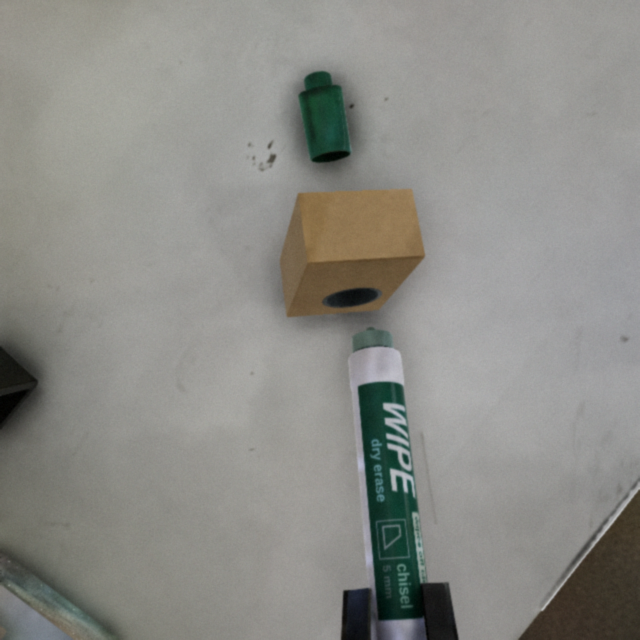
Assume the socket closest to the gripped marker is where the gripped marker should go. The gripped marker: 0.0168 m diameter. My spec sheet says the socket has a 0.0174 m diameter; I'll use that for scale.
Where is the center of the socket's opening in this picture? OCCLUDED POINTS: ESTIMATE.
(352, 298)

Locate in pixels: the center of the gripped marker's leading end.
(370, 327)

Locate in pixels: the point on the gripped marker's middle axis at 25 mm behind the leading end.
(378, 401)

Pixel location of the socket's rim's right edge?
(378, 293)

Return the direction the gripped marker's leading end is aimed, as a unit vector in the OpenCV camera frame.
[-0.06, -0.91, 0.42]

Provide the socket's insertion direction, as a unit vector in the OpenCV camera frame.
[-0.13, -0.95, 0.27]

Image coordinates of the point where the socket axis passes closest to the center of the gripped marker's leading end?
(357, 329)

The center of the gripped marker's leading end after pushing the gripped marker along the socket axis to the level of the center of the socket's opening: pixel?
(365, 296)

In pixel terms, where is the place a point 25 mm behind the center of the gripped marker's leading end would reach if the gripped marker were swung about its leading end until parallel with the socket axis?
(383, 403)

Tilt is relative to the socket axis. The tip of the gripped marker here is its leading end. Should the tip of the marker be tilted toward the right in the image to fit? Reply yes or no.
no

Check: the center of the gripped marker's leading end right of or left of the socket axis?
Right

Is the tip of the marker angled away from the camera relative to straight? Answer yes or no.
yes

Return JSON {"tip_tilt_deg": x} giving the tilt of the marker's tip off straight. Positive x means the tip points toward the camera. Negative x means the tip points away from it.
{"tip_tilt_deg": -9.5}

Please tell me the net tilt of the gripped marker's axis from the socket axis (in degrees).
10.0
